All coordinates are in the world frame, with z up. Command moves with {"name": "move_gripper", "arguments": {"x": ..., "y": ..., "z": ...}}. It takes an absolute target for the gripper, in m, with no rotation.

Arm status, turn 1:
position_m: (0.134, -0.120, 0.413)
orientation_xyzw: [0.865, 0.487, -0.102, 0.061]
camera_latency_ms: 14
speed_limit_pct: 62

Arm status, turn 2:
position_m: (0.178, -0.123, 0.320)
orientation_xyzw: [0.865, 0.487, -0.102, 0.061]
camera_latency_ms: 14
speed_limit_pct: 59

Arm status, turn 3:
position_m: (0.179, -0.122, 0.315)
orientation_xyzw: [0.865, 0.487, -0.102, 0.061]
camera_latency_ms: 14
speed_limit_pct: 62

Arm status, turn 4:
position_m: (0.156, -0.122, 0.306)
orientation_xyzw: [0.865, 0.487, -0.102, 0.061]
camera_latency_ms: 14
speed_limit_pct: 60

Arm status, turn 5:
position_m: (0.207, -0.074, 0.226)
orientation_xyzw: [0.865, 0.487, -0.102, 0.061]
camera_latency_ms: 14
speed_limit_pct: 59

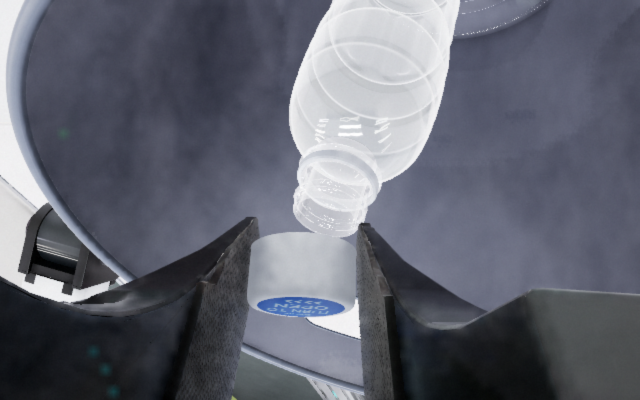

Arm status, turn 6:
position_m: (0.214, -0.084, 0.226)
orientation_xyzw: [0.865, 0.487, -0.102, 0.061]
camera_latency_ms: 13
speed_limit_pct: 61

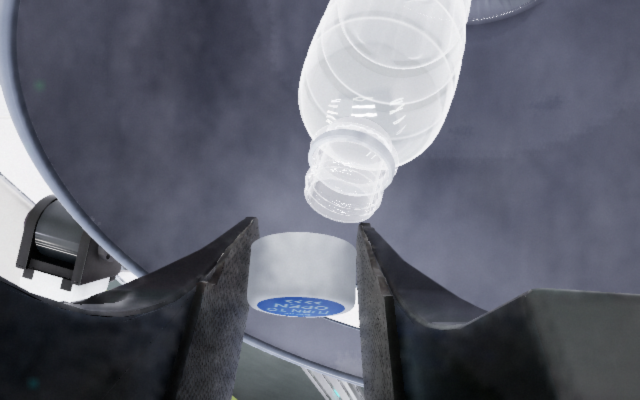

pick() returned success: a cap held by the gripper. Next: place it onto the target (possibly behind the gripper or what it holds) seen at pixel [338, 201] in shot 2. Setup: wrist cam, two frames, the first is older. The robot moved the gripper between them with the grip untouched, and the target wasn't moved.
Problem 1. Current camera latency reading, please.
13 ms

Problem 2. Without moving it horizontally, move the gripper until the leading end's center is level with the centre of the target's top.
{"name": "move_gripper", "arguments": {"x": 0.214, "y": -0.084, "z": 0.200}}

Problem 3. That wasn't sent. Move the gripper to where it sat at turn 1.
{"name": "move_gripper", "arguments": {"x": 0.134, "y": -0.120, "z": 0.413}}
